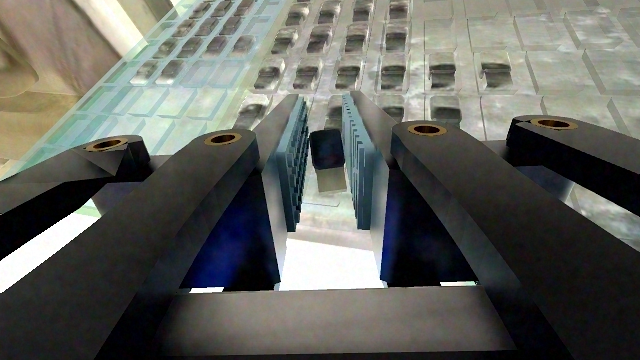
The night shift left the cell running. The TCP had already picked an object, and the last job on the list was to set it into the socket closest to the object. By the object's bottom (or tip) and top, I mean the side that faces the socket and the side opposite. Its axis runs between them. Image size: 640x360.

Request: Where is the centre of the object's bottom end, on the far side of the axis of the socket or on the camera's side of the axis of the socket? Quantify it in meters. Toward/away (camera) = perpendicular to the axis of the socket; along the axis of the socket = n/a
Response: Camera's side, 0.0005 m
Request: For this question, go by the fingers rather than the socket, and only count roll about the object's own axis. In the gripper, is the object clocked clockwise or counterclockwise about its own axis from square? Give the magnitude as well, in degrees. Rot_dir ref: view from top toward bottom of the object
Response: Counterclockwise, 6 deg
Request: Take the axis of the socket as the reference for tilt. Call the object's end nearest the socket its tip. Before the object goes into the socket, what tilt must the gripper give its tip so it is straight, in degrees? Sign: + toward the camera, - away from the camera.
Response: +15°
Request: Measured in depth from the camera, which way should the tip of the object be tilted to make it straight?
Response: Toward the camera
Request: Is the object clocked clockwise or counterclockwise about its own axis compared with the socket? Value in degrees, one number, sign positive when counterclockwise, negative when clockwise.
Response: +17
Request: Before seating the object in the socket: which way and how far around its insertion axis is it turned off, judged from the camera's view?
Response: counterclockwise 17°
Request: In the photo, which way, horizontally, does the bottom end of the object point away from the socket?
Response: Left
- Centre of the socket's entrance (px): (324,172)
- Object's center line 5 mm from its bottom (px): (328,159)
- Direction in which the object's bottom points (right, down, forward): [0.06, 0.32, 0.95]
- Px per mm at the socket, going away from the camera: 1.7
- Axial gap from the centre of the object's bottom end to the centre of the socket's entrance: 0.0060 m
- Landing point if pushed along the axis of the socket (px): (330,171)
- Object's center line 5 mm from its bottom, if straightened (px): (327,157)
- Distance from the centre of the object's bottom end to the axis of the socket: 0.0026 m
